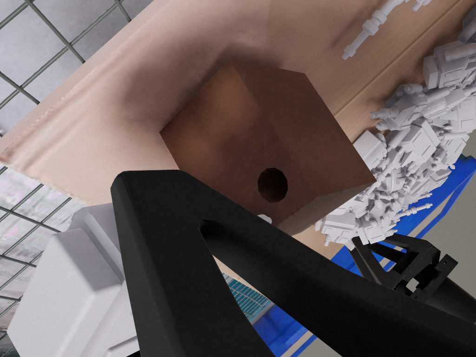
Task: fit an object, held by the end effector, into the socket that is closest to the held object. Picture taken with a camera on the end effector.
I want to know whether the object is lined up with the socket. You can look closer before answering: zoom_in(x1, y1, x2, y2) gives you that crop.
zoom_in(190, 150, 360, 320)
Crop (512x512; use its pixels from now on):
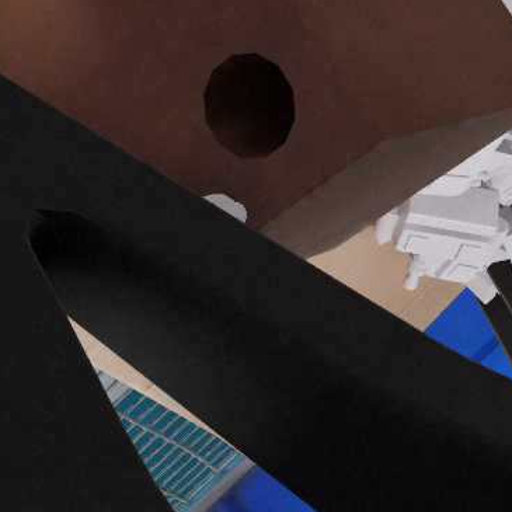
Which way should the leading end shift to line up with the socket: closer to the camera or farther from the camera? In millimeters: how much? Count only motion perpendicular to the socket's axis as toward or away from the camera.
Farther, 3 mm
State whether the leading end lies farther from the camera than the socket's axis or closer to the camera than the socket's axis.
Closer
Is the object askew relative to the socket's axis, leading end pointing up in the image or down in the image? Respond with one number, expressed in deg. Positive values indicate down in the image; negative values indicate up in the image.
0
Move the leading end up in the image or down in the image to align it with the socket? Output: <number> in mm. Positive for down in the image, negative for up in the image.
-9
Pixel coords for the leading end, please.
(236, 214)
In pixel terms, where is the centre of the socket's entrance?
(248, 106)
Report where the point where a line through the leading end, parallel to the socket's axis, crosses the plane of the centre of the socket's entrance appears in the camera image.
(296, 196)
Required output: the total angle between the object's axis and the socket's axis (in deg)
1°
